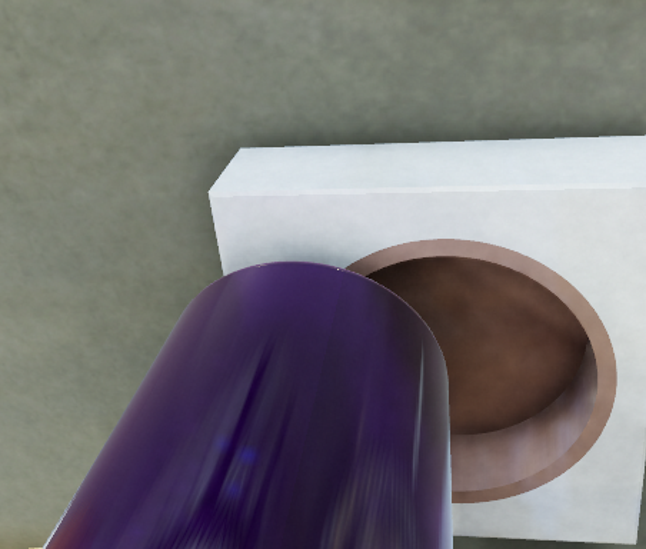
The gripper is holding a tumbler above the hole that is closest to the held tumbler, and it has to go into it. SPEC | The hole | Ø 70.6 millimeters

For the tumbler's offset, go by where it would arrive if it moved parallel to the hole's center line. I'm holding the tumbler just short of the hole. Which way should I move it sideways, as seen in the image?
Right.
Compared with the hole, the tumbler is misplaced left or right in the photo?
Left
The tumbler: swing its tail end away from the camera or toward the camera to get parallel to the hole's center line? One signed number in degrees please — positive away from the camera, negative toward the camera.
-4
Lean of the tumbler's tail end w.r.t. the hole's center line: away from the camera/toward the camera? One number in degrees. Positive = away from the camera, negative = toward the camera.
4
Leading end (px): [309, 370]
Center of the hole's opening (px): [448, 383]
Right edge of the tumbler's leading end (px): [442, 395]
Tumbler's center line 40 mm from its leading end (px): [276, 498]
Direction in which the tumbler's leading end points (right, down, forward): [0.12, -0.56, 0.82]
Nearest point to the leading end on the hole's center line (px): [447, 391]
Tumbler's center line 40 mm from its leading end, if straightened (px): [271, 486]
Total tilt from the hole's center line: 5°
